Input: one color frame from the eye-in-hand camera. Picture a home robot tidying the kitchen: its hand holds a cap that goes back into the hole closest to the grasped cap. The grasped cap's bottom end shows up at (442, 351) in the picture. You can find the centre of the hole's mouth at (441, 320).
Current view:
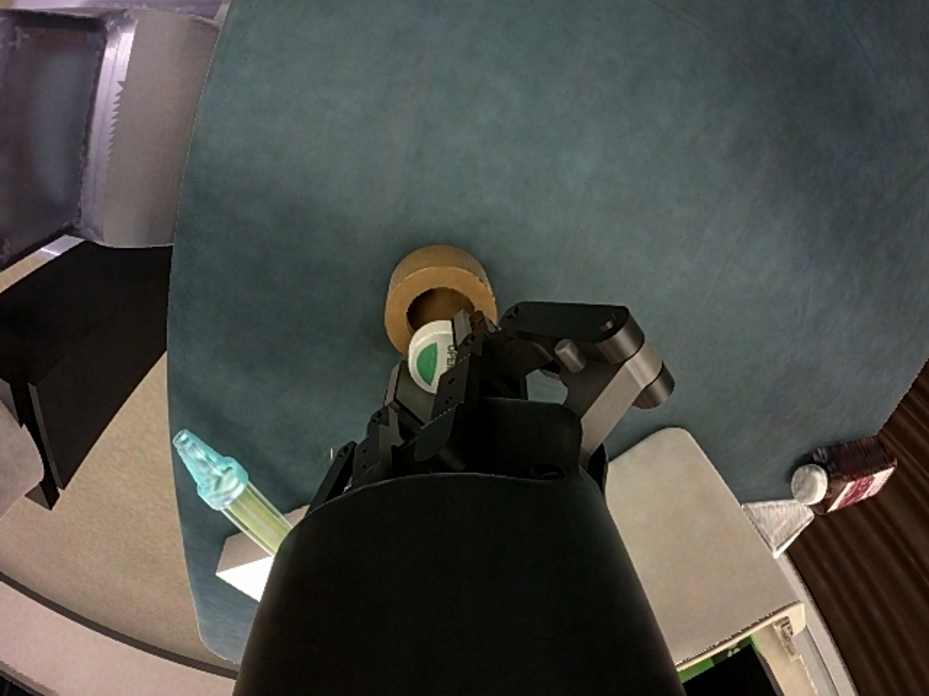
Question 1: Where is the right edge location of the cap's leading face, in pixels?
(476, 349)
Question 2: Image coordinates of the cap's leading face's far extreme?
(445, 381)
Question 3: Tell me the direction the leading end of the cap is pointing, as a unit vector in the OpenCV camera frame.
[-0.07, -0.39, 0.92]
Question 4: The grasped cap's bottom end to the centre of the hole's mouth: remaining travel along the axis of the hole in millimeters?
4.2 mm
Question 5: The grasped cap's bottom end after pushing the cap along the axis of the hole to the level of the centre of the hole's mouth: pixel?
(442, 347)
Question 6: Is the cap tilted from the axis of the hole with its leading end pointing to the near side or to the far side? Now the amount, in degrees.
8 deg to the far side
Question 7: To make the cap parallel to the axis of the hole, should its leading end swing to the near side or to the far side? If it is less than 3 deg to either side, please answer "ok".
near side
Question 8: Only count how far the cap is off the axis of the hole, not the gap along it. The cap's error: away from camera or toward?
Away from the camera.
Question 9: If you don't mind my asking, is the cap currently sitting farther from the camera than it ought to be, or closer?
farther
